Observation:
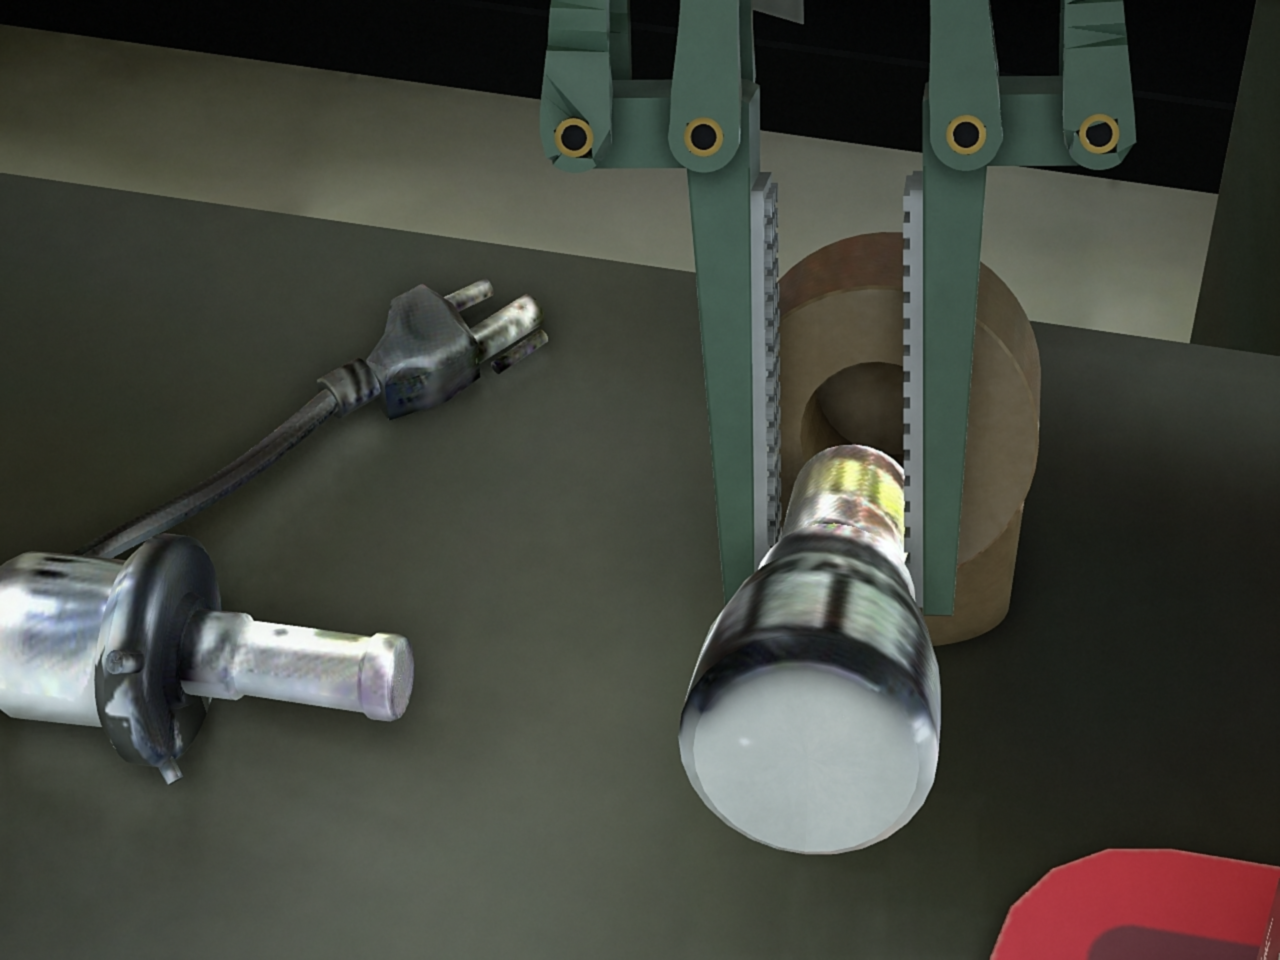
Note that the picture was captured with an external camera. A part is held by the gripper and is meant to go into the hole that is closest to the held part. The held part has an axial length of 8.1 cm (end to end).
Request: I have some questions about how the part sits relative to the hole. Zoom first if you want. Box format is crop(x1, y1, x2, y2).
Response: crop(530, 270, 1220, 960)
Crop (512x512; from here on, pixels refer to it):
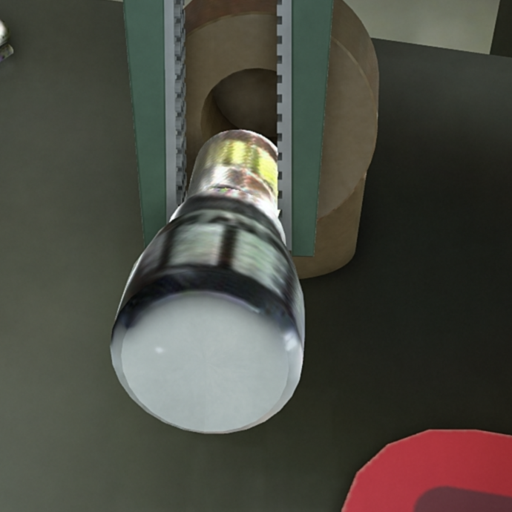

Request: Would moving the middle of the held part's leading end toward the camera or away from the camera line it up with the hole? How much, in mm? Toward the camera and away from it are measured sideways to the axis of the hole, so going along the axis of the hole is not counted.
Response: Toward, 8.1 mm

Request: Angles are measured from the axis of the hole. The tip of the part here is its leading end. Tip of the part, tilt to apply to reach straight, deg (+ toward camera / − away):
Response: -8°

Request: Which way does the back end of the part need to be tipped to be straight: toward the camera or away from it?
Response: The back end needs to be tipped toward the camera.

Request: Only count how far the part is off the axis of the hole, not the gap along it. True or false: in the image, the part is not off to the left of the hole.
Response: False

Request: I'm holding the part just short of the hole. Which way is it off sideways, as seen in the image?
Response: Left.
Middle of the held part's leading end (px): (240, 170)
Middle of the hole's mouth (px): (259, 125)
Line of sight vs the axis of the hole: 18 degrees
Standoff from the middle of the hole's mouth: 9.7 mm
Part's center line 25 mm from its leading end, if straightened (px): (232, 209)
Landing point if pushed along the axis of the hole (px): (242, 156)
